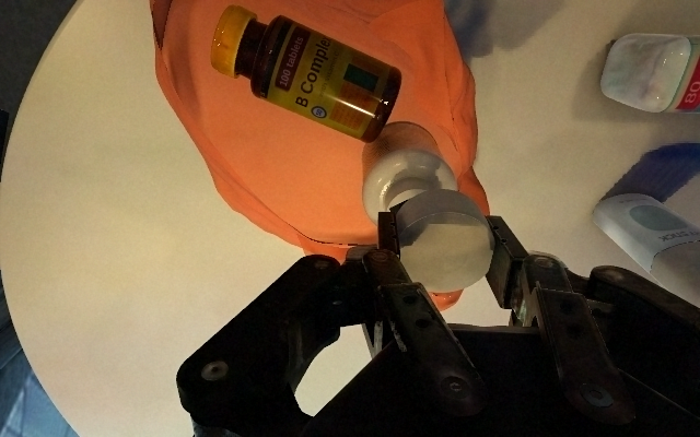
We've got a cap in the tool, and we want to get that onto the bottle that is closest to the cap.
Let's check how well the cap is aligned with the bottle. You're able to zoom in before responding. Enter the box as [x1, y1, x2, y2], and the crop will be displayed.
[280, 90, 530, 340]
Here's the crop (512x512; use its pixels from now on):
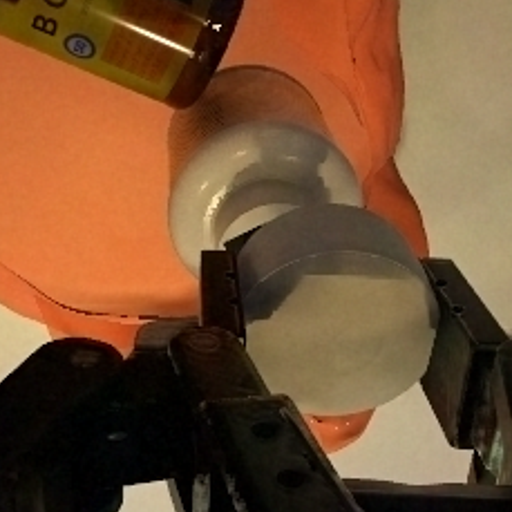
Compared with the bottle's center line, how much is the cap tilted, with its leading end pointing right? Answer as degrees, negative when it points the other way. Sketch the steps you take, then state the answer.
Leading end at [322, 284]
10 mm back along its center line: [328, 312]
If it were straight, that would be at [331, 309]
The difference has a component of 3.6 px left
At about 5.15 px/mm, that's 3.6 / 5.15 = 0.7 mm
Its back end leans asin(0.7 / 10) = 4° that way, so its leading end points right
Answer: 4
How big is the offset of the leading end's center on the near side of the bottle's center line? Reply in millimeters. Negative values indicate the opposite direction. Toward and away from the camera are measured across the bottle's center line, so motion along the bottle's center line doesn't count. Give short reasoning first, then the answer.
Leading end at [322, 284], bottle at [275, 257]
Gap along the axis ≈ 42.2 mm
Pushed straight on, it lands at [293, 202]
Its miss has a component of 47.8 px to the near side
Scale that way ≈ 3.43 px/mm
Offset = 47.8 / 3.43 = 13.9 mm
Answer: 13.9
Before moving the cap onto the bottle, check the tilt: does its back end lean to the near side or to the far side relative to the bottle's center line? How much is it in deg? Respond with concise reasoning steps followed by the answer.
Leading end at [322, 284]
10 mm back along its center line: [328, 312]
If it were straight, that would be at [331, 309]
The difference has a component of 2.6 px to the far side
At about 4.24 px/mm, that's 2.6 / 4.24 = 0.6 mm
Its back end leans asin(0.6 / 10) = 3° that way, so its leading end points to the near side
Answer: 3° to the far side
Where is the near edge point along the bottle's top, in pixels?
[259, 206]
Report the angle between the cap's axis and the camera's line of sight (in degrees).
35
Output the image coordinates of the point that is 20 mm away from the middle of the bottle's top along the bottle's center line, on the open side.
[286, 296]
